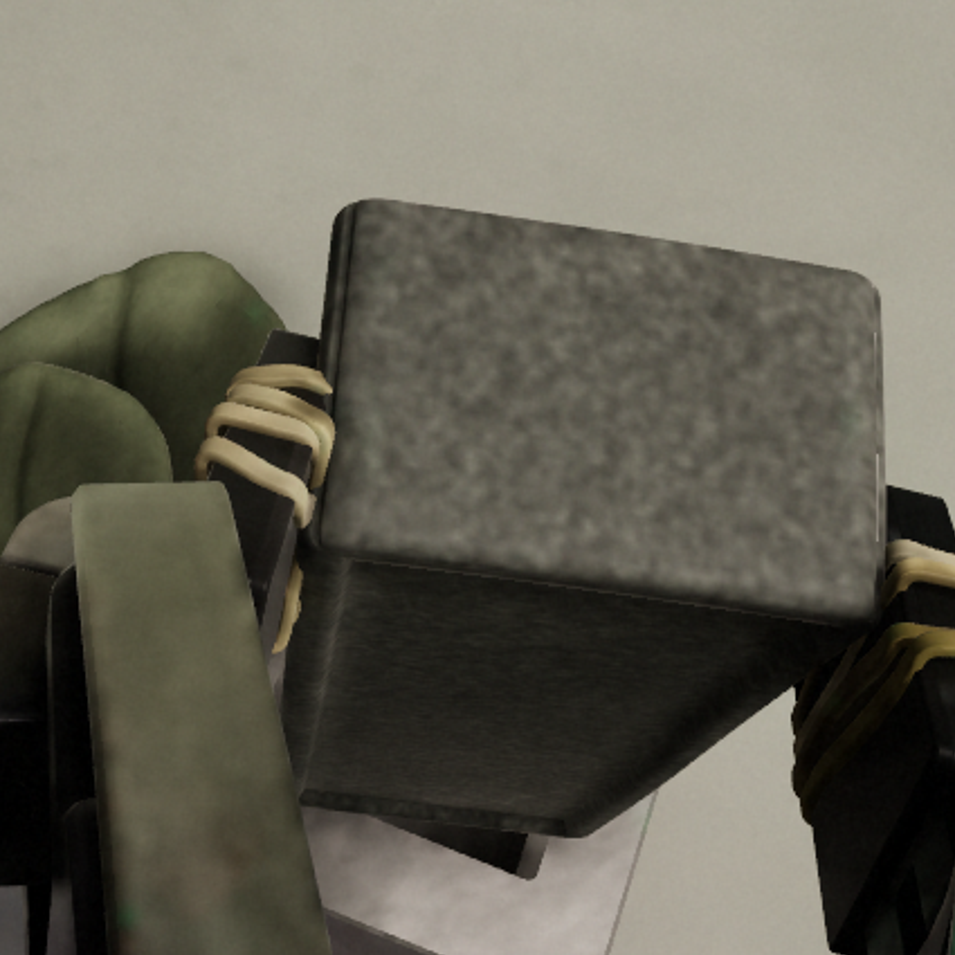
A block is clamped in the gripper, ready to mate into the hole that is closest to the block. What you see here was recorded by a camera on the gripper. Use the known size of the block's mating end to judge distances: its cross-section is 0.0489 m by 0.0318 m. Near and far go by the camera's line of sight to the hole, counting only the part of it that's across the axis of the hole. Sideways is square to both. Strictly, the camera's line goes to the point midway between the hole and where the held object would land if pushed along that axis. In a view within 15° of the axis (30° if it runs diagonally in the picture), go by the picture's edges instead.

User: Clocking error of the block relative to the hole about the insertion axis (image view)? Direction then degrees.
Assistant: CCW 15 deg

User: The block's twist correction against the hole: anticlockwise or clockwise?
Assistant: The twist correction is clockwise.

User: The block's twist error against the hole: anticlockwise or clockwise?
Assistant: The twist error is anticlockwise.

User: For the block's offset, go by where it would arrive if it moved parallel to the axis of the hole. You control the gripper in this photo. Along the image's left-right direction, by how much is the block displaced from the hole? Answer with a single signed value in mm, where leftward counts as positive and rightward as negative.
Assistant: -3.3 mm

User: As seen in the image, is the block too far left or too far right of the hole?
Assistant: Too far right

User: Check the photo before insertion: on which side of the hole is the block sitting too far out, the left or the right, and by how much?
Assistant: The right, 3.3 mm

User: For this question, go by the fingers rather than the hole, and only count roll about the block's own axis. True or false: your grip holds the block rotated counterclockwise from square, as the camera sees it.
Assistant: True

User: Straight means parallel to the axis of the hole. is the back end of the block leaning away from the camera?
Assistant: no

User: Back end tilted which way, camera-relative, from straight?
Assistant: Toward the camera.
